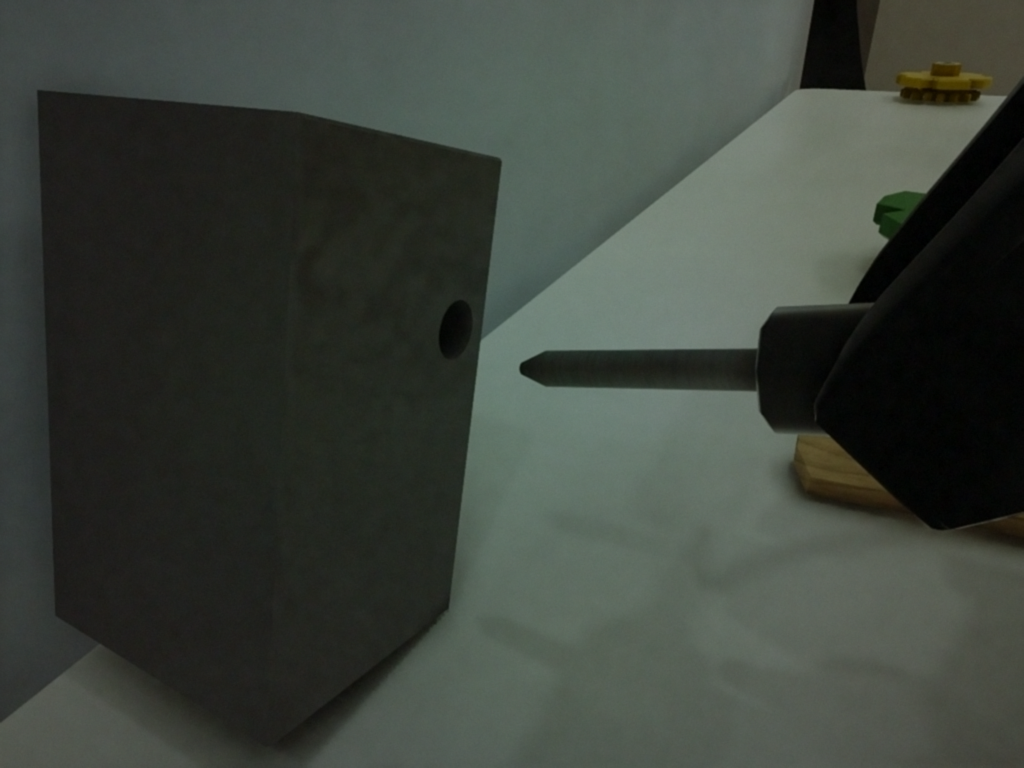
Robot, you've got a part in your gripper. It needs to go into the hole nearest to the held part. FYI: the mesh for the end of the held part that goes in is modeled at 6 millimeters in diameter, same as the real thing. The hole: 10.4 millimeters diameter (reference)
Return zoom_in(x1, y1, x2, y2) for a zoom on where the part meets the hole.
zoom_in(400, 160, 760, 520)
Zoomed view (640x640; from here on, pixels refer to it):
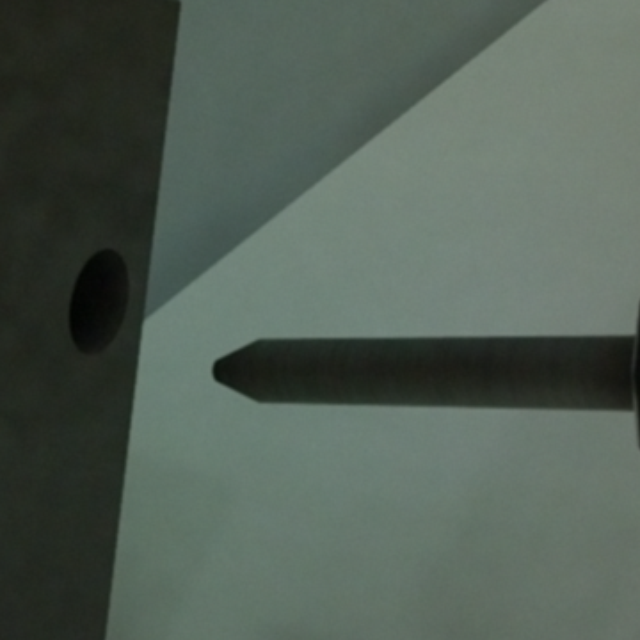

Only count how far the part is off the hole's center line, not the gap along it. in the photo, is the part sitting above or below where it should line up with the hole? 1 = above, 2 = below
2

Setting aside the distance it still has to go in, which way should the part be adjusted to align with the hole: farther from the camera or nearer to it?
Nearer

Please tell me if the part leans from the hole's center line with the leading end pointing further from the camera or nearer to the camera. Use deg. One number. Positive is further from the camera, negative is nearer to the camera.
7

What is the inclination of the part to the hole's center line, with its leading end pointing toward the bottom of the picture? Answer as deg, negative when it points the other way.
12

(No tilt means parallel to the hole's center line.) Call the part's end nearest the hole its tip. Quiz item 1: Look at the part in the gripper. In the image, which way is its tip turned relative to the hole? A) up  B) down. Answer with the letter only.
B

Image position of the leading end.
(215, 370)

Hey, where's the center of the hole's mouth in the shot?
(100, 302)

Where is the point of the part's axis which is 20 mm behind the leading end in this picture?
(414, 371)

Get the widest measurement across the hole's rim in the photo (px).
108

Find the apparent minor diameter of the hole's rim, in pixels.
56

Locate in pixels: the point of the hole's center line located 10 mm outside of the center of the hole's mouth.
(190, 323)

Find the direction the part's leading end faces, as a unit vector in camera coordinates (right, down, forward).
[-0.84, -0.02, 0.54]

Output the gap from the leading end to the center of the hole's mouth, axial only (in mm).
12.2

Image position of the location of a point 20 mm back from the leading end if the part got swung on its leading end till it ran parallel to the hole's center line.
(416, 420)

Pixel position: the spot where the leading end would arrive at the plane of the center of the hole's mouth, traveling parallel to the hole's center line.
(107, 343)
